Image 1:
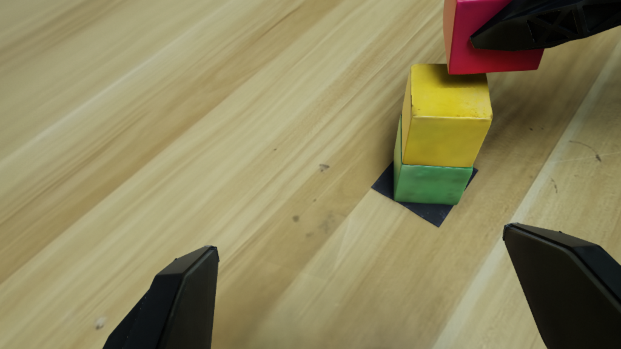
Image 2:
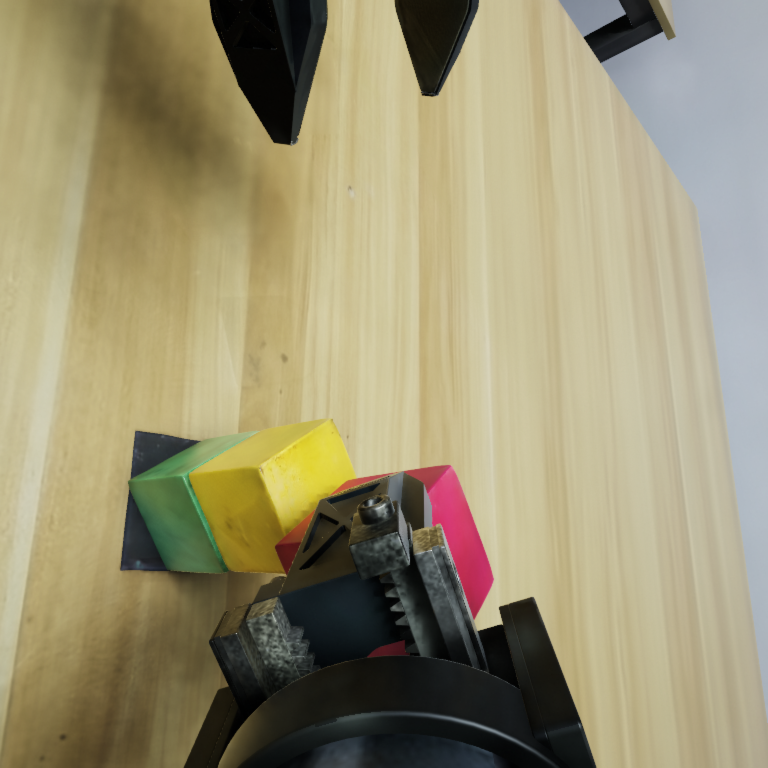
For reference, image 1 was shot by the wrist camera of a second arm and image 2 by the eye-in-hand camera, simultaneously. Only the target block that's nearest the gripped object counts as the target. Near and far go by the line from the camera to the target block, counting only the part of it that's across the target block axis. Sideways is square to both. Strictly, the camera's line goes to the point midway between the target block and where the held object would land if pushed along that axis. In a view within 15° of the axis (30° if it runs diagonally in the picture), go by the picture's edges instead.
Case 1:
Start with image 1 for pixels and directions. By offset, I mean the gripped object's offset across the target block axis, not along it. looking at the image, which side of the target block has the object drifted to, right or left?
right

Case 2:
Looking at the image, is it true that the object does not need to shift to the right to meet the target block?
Yes

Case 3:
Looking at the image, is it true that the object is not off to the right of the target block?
No

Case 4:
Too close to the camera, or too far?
Too far.

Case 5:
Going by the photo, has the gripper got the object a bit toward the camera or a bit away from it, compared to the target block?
A bit away from the camera, 21.2 mm.

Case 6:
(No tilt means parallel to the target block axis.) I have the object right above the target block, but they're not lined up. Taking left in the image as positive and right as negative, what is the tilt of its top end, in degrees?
7°
